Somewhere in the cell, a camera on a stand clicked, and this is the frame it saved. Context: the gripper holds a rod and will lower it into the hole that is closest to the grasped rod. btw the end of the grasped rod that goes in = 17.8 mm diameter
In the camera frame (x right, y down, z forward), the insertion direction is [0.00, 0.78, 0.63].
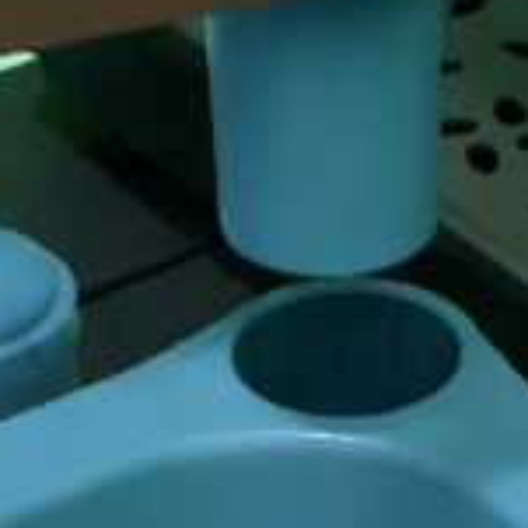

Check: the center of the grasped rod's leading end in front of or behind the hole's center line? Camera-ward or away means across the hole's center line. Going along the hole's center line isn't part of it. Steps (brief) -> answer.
Lower end at (330, 229), hole at (346, 349)
Gap along the axis ≈ 14.2 mm
Pushed straight in, it lands at (334, 375)
Its miss has a component of 26.2 px toward the viewer
Scale that way ≈ 6.67 px/mm
Offset = 26.2 / 6.67 = 3.9 mm
=> In front
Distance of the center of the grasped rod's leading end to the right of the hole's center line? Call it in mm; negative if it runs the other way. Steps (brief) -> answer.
Lower end at (330, 229), hole at (346, 349)
Gap along the axis ≈ 14.2 mm
Pushed straight in, it lands at (334, 375)
Its miss has a component of 12.7 px to the left
Scale that way ≈ 11.94 px/mm
Offset = 12.7 / 11.94 = 1.1 mm
=> -1.1
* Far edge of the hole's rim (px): (344, 286)
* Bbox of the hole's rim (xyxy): [231, 287, 462, 415]
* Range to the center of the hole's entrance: 26.2 cm
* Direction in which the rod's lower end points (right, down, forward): [0.01, 0.79, 0.61]
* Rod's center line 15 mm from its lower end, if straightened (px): (325, 62)
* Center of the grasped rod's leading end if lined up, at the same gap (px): (343, 203)
